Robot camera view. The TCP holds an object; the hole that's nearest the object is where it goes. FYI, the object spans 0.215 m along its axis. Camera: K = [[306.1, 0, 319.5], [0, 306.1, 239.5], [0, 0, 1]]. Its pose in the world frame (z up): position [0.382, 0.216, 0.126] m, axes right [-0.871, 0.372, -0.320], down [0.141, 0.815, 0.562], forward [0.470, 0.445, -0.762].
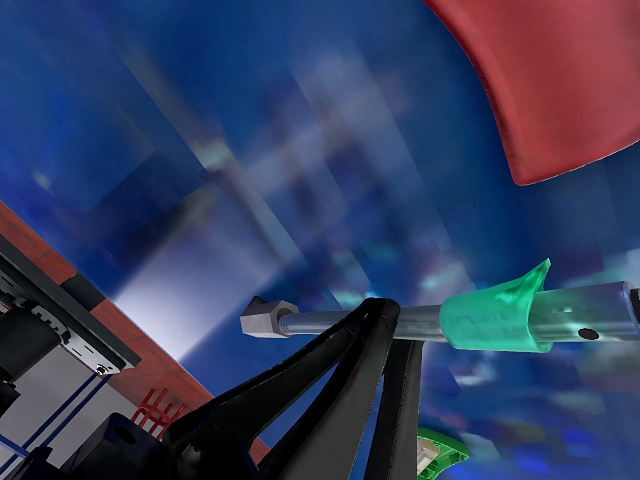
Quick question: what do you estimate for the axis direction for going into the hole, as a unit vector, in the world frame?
[0.89, 0.35, -0.29]
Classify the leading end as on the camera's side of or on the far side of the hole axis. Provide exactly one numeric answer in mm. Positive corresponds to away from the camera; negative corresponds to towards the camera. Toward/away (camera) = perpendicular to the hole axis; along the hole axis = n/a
-4.2
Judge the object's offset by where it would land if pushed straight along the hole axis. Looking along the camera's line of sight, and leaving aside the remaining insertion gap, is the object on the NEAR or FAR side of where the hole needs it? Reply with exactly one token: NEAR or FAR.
NEAR
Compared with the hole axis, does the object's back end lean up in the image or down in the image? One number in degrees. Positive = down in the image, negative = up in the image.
0
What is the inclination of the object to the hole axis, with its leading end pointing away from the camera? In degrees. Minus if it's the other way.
0
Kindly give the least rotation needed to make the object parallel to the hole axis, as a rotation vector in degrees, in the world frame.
[0, 0, 0]
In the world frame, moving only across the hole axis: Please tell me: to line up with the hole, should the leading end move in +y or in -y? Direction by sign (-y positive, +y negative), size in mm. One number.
-0.5
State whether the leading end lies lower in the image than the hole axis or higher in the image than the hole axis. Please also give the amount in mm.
3.1 mm lower
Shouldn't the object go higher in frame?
Yes
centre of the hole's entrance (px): (285, 318)
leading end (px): (285, 324)
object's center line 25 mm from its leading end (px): (311, 323)
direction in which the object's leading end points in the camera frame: [-0.56, 0.24, 0.80]
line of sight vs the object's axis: 28 deg
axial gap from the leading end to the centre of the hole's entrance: 8.0 mm
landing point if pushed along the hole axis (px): (278, 325)
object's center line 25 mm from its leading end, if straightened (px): (311, 323)
